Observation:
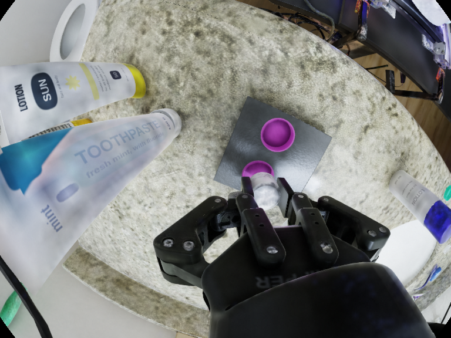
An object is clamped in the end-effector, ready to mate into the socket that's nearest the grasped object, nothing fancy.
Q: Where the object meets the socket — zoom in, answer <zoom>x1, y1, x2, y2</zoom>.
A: <zoom>210, 140, 310, 240</zoom>
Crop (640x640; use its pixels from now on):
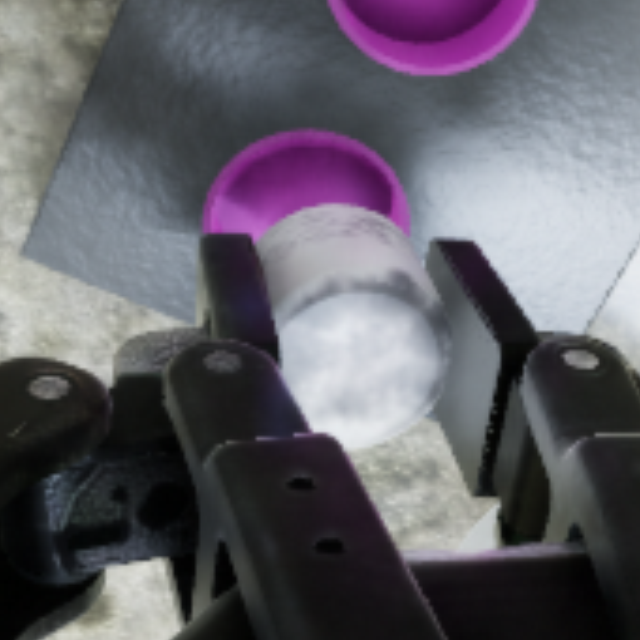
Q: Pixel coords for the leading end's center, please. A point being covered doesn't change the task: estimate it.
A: [329, 293]
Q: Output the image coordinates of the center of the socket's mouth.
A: [306, 228]
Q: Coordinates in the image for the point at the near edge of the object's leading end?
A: [322, 205]
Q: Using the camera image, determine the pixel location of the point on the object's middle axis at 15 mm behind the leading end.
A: [346, 342]
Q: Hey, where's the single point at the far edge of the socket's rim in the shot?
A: [314, 312]
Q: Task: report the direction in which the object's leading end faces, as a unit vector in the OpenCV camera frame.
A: [0.02, -0.37, 0.93]
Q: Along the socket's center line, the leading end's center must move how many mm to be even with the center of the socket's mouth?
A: 16.3 mm
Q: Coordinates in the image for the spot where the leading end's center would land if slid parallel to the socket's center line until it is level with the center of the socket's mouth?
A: [324, 246]
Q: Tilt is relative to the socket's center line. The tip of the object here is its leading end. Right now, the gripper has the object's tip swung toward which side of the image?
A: Left
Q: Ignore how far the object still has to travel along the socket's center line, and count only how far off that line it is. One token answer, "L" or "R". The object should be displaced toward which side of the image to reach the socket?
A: L
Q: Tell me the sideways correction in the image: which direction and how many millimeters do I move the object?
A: Left, 2.7 mm
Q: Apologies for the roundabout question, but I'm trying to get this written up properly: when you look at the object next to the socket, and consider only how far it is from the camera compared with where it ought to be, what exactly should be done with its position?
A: Move it closer to the camera
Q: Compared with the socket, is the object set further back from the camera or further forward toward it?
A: Further back
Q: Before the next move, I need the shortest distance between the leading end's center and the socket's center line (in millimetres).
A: 4.4 mm
